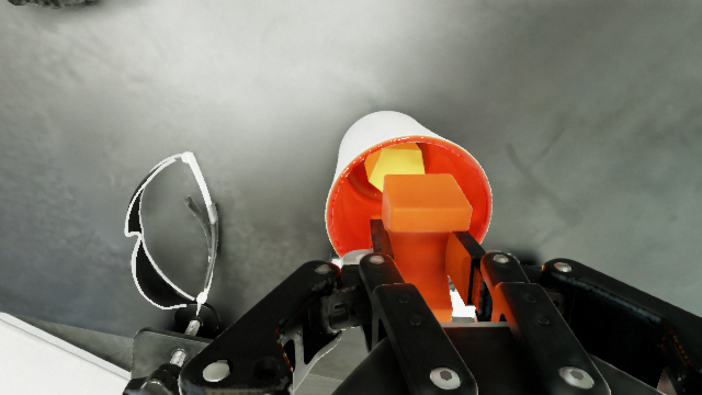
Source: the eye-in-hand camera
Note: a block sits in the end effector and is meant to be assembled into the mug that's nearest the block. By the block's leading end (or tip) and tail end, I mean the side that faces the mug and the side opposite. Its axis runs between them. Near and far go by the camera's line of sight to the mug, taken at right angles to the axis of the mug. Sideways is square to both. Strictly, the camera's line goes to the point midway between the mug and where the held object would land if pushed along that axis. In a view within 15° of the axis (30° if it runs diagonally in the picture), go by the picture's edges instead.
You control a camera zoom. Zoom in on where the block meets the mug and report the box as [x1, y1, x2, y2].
[200, 55, 540, 395]
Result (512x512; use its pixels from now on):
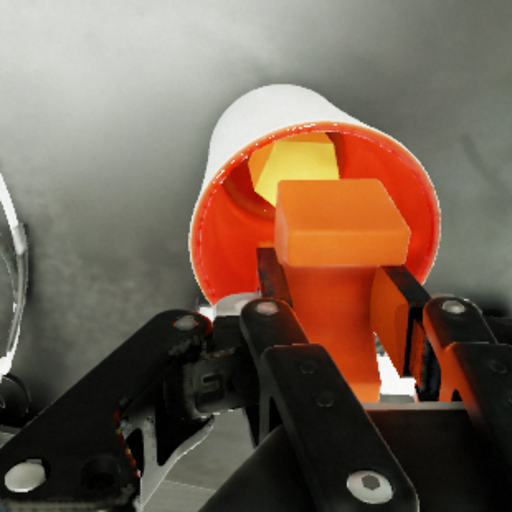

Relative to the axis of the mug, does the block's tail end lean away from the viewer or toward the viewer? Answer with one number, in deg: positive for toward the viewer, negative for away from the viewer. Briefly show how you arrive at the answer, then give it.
If it were straight, the block would be seen about 31° from end-on
It's seen about 36° from end-on
Its tail end leans 36 - 31 = 5° away from the viewer, so its leading end points toward the viewer
Answer: -5

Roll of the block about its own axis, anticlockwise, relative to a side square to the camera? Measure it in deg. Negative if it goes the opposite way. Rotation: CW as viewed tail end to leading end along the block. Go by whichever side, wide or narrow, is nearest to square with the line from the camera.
-19

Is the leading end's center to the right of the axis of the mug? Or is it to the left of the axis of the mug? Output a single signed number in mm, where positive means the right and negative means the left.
-1.5

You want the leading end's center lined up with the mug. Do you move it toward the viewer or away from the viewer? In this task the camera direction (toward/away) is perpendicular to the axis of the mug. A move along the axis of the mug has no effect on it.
Away

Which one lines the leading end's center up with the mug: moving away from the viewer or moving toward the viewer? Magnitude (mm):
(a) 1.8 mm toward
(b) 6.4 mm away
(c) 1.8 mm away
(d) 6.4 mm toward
b
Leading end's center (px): (319, 266)
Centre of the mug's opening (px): (316, 245)
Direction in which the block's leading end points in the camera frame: [-0.03, -0.49, 0.87]
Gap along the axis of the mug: 24.9 mm
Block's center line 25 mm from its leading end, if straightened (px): (337, 310)
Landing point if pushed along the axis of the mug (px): (306, 232)
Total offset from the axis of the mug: 6.6 mm
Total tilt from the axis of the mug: 6°
